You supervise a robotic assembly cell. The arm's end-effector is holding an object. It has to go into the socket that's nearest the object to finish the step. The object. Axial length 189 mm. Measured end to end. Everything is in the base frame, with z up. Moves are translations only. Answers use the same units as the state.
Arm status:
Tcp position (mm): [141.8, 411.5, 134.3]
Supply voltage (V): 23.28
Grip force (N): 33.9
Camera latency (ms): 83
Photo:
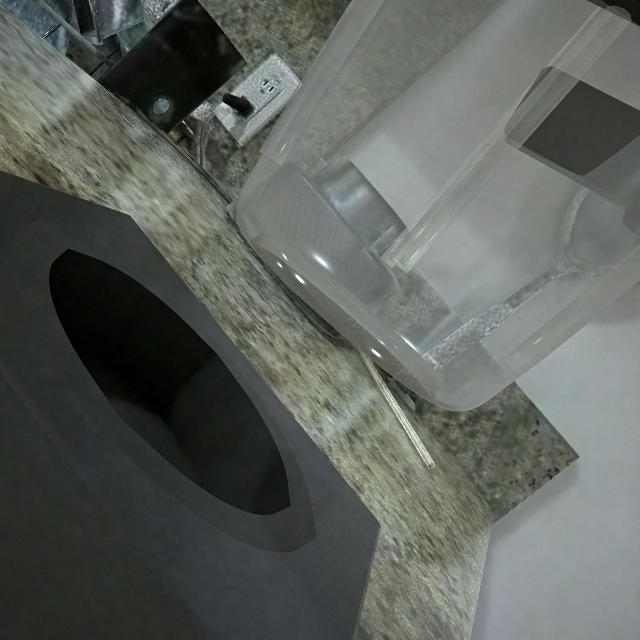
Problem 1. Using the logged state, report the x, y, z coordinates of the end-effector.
[141.8, 411.5, 134.3]
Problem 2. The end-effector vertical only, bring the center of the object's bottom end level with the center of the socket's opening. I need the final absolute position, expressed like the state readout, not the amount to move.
[141.8, 411.5, 96.4]
